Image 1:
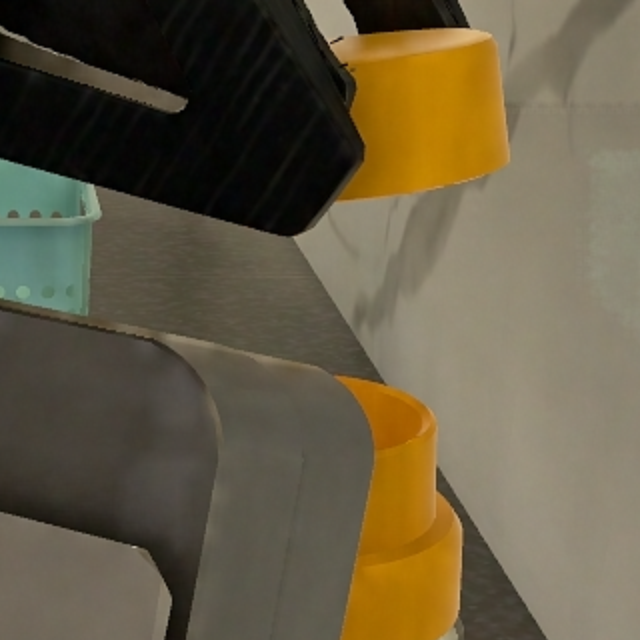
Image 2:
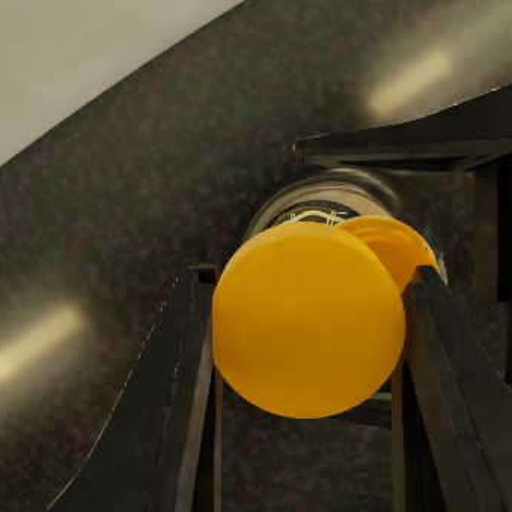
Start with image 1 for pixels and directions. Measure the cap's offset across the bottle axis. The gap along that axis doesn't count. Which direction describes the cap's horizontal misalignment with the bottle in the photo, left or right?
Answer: Right
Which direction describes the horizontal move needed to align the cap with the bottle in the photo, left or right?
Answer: Left
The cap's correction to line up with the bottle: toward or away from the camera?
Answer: Toward
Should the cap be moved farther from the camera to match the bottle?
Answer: No
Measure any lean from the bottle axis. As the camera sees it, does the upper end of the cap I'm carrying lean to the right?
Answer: No
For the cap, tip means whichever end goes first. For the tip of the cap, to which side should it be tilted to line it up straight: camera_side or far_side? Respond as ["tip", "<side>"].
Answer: ["tip", "far_side"]
